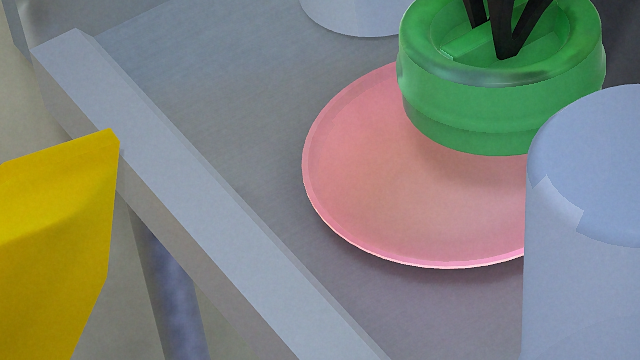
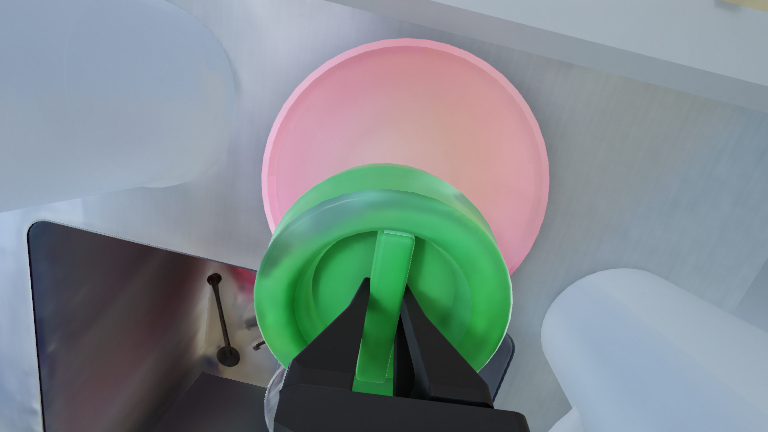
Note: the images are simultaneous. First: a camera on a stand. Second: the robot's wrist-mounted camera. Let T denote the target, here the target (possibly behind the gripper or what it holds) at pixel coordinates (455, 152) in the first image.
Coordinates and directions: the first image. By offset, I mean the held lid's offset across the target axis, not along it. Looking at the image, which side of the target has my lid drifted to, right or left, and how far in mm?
Right, 31.2 mm
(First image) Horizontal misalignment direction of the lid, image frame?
right
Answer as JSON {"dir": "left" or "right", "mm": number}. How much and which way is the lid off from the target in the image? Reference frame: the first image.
{"dir": "right", "mm": 31.2}
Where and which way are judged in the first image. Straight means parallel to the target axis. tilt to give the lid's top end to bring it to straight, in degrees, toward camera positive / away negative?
+5°
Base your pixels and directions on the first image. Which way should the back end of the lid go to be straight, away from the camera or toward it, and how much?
Toward the camera, 5 degrees.
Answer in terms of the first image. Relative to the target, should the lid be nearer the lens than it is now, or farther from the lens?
Nearer
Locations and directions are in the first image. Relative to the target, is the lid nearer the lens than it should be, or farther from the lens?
Farther
